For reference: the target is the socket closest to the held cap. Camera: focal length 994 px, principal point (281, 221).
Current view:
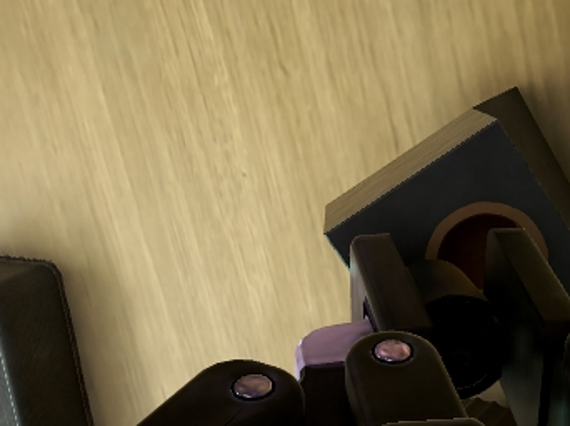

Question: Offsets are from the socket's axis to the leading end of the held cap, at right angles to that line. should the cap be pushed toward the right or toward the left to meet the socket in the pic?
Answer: toward the right

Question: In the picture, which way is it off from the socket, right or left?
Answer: left

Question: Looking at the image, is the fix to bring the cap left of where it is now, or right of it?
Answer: The fix is to bring it right.

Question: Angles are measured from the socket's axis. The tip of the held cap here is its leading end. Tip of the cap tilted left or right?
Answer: Left

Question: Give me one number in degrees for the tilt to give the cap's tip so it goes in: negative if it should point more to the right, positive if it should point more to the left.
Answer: -6°

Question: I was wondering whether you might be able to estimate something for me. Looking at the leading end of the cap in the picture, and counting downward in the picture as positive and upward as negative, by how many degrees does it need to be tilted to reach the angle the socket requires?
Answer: +7°

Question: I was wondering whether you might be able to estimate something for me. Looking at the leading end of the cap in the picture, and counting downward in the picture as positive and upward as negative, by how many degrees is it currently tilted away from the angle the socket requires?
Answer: -7°

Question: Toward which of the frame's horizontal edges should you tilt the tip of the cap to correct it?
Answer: Toward the bottom edge

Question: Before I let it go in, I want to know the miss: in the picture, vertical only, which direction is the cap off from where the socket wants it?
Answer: Down

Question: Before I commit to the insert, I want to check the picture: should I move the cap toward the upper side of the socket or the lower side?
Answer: Move it toward the upper side in the picture.
